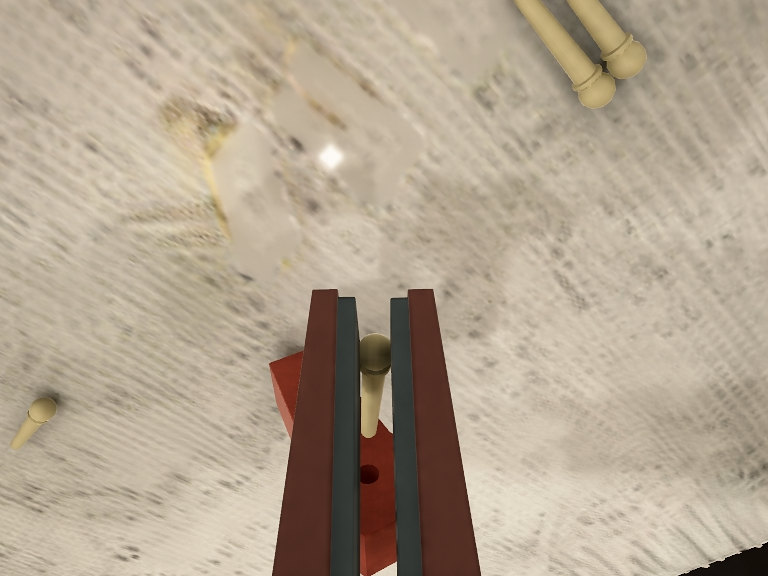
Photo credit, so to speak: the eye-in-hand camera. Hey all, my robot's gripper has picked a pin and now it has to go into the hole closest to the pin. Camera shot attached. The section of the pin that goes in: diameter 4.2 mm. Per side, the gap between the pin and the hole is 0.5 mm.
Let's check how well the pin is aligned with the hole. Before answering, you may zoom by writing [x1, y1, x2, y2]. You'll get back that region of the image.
[300, 320, 500, 520]
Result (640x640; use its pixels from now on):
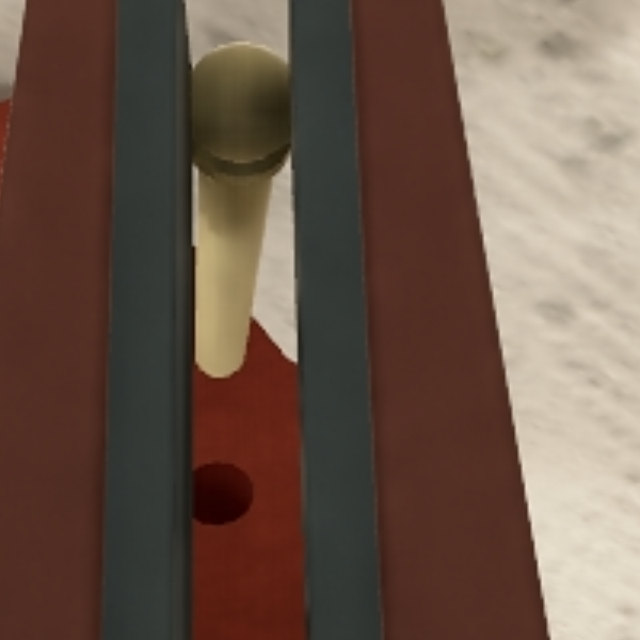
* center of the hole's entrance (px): (217, 493)
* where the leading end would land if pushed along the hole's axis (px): (221, 427)

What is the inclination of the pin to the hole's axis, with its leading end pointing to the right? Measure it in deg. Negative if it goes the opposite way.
-5

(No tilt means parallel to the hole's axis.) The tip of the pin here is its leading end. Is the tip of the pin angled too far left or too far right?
Too far left
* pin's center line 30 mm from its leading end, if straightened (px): (202, 40)
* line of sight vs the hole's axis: 35°

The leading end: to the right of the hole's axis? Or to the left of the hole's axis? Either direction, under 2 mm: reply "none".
none
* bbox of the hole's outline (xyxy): [180, 462, 253, 525]
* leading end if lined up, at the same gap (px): (213, 429)
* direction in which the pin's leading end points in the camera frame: [-0.07, 0.76, 0.65]
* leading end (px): (218, 363)

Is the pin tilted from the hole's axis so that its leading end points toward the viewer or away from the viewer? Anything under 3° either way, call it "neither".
away

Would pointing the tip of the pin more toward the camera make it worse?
No

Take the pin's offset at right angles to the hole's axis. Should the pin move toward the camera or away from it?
toward

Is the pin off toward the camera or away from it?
away
